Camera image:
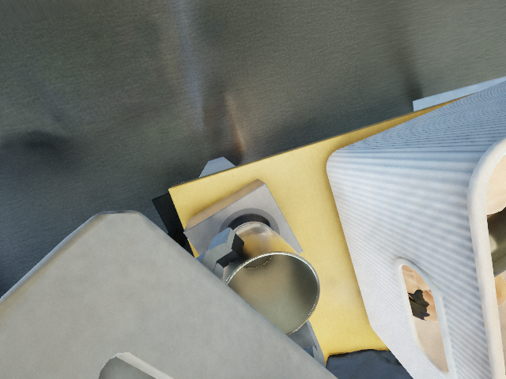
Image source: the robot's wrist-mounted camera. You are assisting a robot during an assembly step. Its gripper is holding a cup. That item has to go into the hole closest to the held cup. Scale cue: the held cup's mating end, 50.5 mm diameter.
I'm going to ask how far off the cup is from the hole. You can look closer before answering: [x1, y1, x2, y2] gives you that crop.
[200, 170, 340, 310]
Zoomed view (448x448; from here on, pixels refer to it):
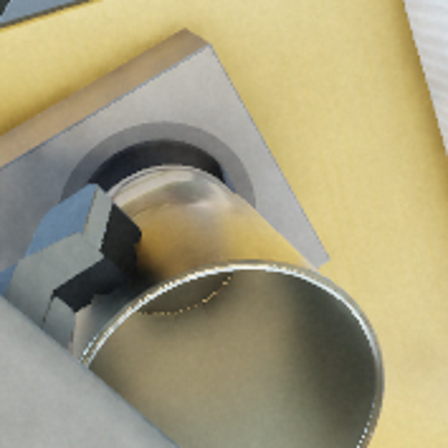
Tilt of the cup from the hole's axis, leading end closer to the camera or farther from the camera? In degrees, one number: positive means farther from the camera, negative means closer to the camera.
-3
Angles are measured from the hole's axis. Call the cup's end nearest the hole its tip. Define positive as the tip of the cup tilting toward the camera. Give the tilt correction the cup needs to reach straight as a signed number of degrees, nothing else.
-3
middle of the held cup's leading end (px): [165, 238]
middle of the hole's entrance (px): [158, 218]
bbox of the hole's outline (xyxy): [75, 139, 238, 295]
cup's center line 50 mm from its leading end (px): [205, 344]
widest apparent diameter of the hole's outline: 166 px
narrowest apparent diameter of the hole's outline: 152 px
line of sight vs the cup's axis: 29°
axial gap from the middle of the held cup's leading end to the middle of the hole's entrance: 13.6 mm
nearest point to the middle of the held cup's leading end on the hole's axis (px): [166, 237]
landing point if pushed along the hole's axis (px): [158, 220]
